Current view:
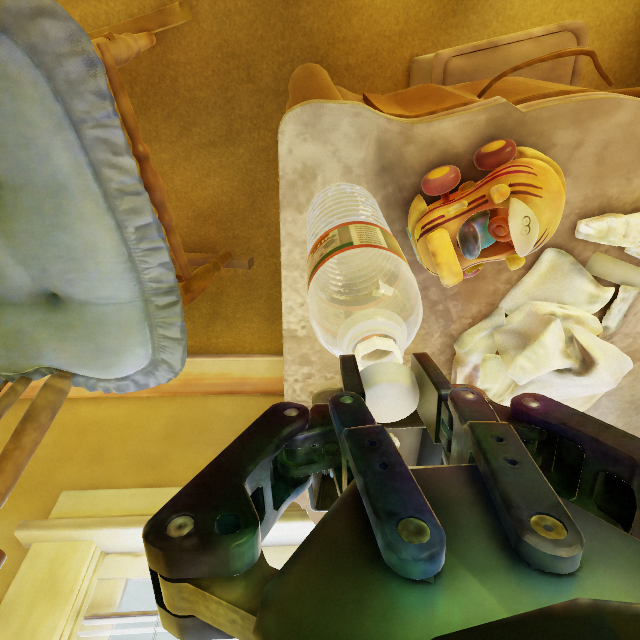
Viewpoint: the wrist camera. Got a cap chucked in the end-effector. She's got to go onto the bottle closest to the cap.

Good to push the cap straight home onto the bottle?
Yes. It's lined up and straight, so slide it straight on.

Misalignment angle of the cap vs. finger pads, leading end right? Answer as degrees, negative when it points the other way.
1

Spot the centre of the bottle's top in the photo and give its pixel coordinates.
[378, 364]

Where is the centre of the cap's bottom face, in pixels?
[383, 384]

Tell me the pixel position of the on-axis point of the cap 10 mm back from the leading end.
[387, 402]

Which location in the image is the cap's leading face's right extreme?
[415, 378]

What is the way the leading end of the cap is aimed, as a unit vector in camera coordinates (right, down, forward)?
[-0.02, -0.60, 0.80]

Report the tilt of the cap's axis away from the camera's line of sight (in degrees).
47°

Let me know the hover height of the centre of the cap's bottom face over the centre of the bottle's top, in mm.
13 mm

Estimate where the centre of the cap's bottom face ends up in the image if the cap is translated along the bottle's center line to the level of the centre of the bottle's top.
[378, 364]

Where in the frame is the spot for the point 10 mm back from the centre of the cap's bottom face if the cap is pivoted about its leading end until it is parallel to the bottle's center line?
[387, 401]
